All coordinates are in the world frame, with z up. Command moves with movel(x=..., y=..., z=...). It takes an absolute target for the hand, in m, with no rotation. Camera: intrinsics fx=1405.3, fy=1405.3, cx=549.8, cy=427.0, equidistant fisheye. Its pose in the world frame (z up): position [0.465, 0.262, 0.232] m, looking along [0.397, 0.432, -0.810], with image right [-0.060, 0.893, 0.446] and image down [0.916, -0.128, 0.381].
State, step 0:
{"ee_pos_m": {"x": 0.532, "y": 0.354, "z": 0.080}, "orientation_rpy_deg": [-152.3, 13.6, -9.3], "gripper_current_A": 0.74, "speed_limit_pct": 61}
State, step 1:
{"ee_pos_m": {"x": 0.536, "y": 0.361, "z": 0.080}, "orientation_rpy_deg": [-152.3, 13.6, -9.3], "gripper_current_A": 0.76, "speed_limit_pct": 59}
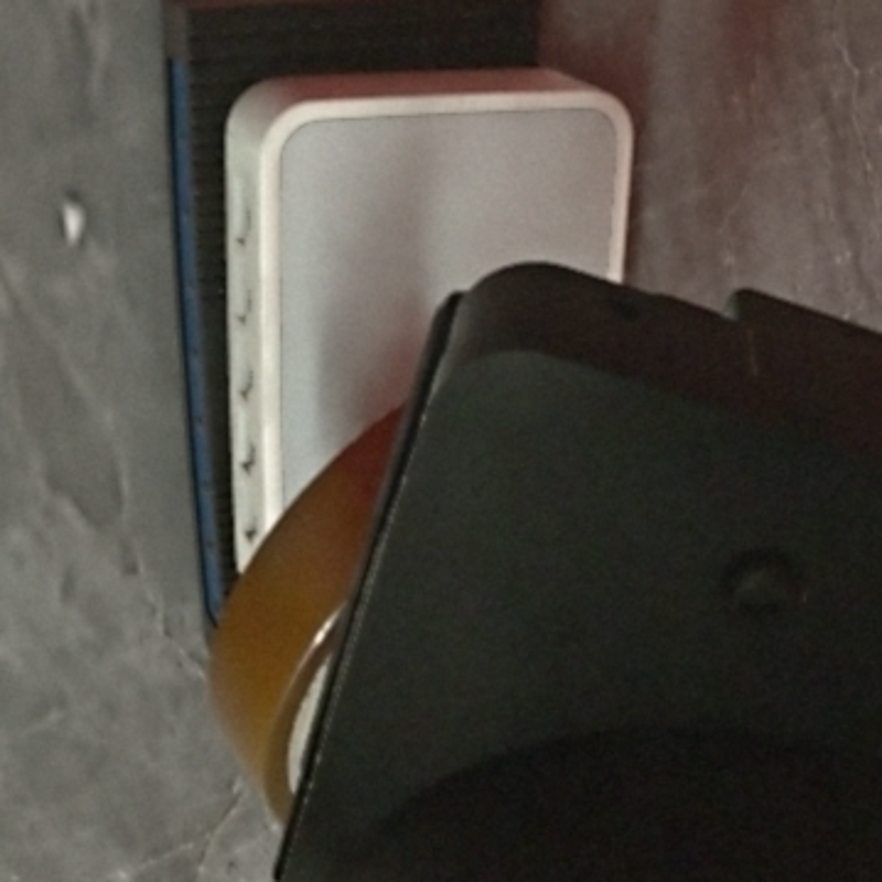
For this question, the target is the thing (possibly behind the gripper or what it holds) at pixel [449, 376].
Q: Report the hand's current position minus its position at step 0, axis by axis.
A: {"x": 0.004, "y": 0.007, "z": 0.000}

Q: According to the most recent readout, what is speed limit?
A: 59%

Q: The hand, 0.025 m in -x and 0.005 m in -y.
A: movel(x=0.511, y=0.356, z=0.080)
